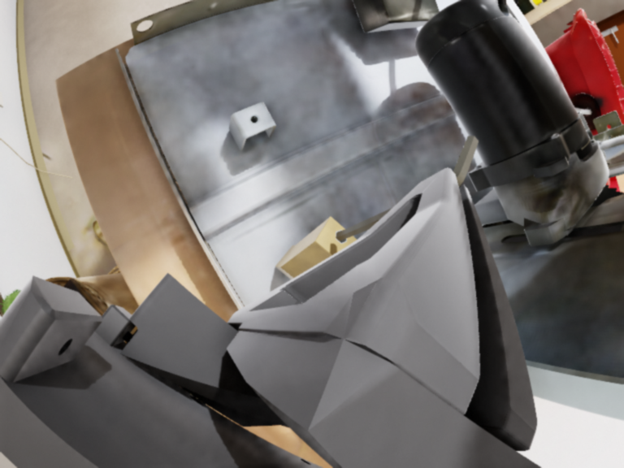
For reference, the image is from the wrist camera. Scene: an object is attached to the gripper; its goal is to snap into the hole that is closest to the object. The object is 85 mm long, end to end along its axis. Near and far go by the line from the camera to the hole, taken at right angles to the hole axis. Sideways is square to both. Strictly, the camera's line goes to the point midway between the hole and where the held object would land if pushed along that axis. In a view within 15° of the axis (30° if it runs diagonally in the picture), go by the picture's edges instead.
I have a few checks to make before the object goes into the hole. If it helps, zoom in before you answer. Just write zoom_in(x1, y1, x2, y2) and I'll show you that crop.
zoom_in(290, 190, 390, 290)
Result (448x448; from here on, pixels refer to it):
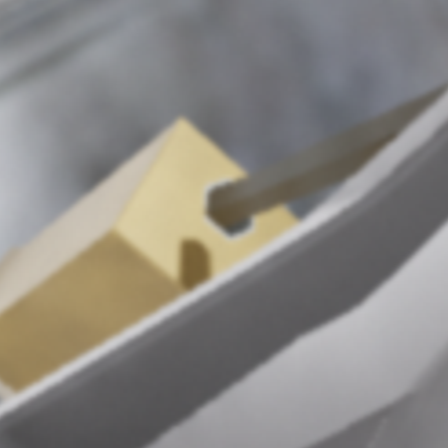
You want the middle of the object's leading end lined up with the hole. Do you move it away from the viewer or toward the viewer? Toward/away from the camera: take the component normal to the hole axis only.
Away
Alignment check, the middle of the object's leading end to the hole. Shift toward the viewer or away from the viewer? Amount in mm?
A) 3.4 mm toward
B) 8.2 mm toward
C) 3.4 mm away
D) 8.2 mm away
D
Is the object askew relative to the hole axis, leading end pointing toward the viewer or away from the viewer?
Away
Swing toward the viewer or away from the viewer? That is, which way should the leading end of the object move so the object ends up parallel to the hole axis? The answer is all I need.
Toward
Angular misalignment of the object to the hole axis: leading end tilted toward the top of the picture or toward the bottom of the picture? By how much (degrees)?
Up, 6°
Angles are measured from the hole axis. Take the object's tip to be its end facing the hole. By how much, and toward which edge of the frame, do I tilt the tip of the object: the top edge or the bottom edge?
6° toward the bottom edge
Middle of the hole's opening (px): (229, 209)
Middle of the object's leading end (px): (223, 207)
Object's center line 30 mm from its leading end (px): (357, 148)
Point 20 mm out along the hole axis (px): (324, 142)
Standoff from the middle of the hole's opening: 7.6 mm
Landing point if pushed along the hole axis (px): (188, 231)
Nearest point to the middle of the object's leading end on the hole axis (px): (264, 185)
